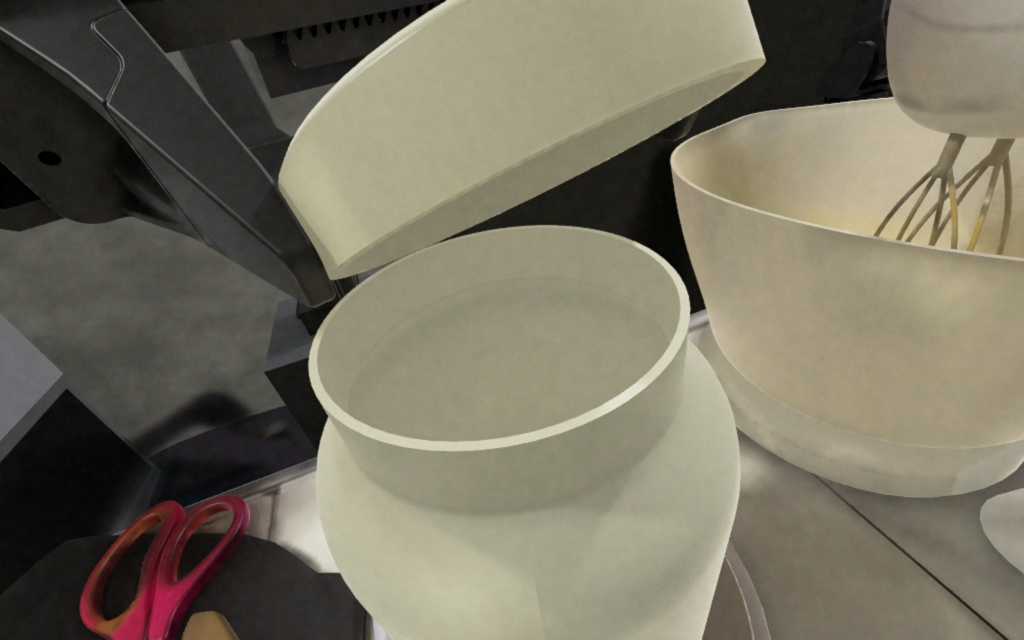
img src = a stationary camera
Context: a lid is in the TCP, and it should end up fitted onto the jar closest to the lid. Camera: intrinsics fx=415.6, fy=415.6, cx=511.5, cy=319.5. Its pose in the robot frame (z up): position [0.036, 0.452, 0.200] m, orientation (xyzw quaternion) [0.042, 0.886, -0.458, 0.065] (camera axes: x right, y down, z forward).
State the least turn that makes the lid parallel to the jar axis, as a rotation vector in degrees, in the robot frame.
[-22, -17, 0]
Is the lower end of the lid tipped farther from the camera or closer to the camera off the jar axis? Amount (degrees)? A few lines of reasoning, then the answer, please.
If it were straight, the lid would be seen about 72° from end-on
It's seen about 94° from end-on
Its top leans 94 - 72 = 22° farther from the camera, so its lower end points closer to the camera
Answer: 22 degrees closer
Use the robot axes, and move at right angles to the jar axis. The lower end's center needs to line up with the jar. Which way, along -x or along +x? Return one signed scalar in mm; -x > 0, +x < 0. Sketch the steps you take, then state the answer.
Move right ≈ -10.4 mm, along [-1.00, -0.06, 0.00]
Move farther from the camera ≈ -7.1 mm, along [0.06, -1.00, 0.00]
x: -10.4 × -1.0 + -7.1 × 0.06 = 10.0 mm
Answer: -10.0
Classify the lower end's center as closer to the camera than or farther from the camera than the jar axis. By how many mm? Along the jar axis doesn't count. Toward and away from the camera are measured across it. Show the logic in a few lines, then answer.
Lower end at (529, 188), jar at (493, 299)
Gap along the axis ≈ 18.1 mm
Pushed straight on, it lands at (540, 272)
Its miss has a component of 17.7 px farther from the camera
Scale that way ≈ 2.48 px/mm
Offset = 17.7 / 2.48 = 7.1 mm
Answer: 7.1 mm farther
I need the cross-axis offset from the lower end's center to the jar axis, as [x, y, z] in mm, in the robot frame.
[10.0, 7.7, 0.0]
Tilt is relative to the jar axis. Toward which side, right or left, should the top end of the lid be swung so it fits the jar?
right
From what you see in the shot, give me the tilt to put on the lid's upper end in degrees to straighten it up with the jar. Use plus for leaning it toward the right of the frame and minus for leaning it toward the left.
15°
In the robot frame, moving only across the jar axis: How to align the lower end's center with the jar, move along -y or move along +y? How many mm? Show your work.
Move right ≈ -10.4 mm, along [-1.00, -0.06, 0.00]
Move farther from the camera ≈ -7.1 mm, along [0.06, -1.00, 0.00]
y: -10.4 × -0.06 + -7.1 × -1.0 = 7.7 mm
Answer: 7.7 mm +y
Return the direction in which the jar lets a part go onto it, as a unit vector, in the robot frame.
[0.00, 0.00, -1.00]
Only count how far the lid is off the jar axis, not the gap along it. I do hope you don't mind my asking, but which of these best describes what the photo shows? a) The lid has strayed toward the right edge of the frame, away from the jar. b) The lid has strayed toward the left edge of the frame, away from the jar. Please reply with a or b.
a
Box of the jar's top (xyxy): [307, 223, 690, 451]
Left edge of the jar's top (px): (315, 329)
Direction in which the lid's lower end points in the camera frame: [0.42, 0.88, 0.19]
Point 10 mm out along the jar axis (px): (483, 253)
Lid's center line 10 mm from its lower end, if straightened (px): (521, 131)
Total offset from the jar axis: 12.6 mm
